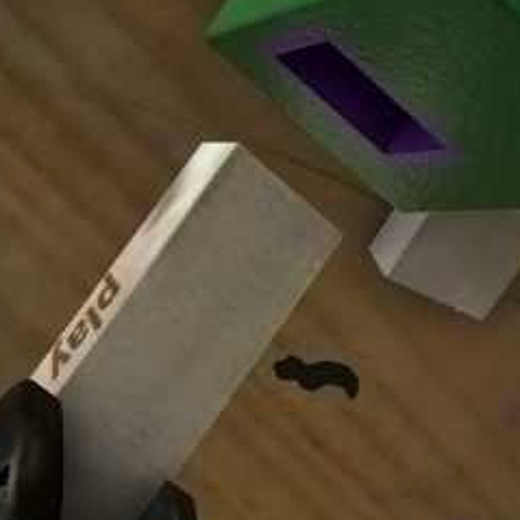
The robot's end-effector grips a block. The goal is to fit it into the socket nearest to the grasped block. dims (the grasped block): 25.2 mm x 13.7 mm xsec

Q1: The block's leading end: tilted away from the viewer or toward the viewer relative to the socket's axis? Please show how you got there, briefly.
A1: If it were straight, the block would be seen about 70° from end-on
It's seen about 74° from end-on
Its back end leans 74 - 70 = 4° away from the viewer, so its leading end points toward the viewer
Answer: toward

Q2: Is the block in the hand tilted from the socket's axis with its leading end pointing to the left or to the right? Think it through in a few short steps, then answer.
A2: Leading end at (272, 187)
50 mm back along its center line: (99, 429)
If it were straight, that would be at (113, 437)
The difference has a component of 16.3 px to the left
At about 6.31 px/mm, that's 16.3 / 6.31 = 2.6 mm
Its back end leans asin(2.6 / 50) = 3° that way, so its leading end points to the right
Answer: right

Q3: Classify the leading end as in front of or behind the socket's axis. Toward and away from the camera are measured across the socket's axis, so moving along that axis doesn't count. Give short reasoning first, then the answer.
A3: Leading end at (272, 187), socket at (358, 101)
Gap along the axis ≈ 14.7 mm
Pushed straight in, it lands at (316, 119)
Its miss has a component of 36.4 px away from the viewer
Scale that way ≈ 2.63 px/mm
Offset = 36.4 / 2.63 = 13.8 mm
Answer: behind

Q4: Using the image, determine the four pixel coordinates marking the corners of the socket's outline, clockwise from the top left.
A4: (273, 56), (328, 40), (447, 148), (385, 155)

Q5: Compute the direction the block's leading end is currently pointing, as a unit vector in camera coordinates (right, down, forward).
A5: [0.60, -0.79, 0.13]
